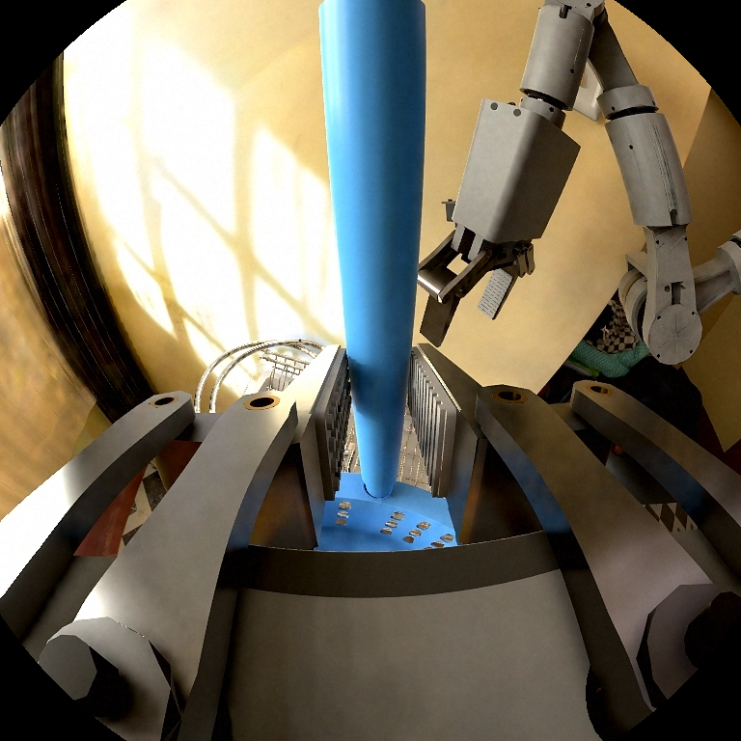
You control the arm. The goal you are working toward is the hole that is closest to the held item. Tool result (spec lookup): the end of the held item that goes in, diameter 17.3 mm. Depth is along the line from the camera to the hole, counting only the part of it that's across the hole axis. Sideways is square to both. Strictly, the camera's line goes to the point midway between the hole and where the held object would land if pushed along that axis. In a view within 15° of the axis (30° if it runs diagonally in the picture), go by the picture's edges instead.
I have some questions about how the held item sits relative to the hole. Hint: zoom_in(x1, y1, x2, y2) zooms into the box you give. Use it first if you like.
zoom_in(350, 430, 450, 530)
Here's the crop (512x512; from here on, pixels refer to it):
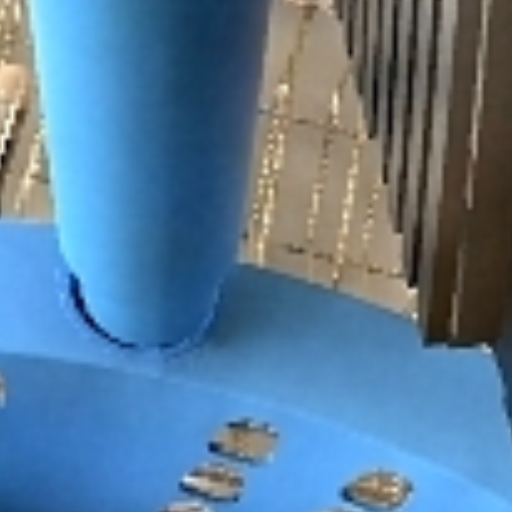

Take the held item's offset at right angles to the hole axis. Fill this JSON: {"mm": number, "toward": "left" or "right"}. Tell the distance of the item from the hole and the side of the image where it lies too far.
{"mm": 1.1, "toward": "right"}

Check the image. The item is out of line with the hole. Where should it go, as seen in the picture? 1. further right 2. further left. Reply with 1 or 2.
2

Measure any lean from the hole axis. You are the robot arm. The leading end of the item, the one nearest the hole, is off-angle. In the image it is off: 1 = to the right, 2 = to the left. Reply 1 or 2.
1

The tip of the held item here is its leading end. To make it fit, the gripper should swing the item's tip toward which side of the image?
Left
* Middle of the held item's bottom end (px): (150, 285)
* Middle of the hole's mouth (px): (145, 277)
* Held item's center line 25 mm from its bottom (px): (150, 202)
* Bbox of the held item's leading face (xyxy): [81, 223, 219, 349]
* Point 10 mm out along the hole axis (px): (159, 249)
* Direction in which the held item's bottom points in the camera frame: [0.03, 0.69, 0.72]
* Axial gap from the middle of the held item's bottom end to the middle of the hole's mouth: 2.0 mm
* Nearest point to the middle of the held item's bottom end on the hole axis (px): (148, 272)
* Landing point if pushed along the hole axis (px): (148, 290)
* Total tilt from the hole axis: 10 degrees
